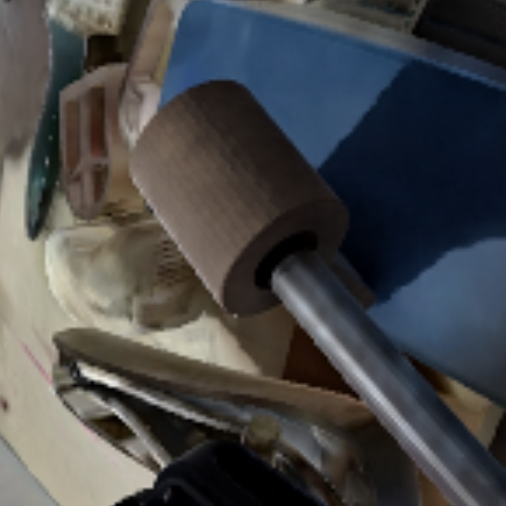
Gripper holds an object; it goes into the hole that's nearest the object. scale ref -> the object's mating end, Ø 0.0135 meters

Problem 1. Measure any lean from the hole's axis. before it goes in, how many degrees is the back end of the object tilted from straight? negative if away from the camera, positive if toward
+8.6°
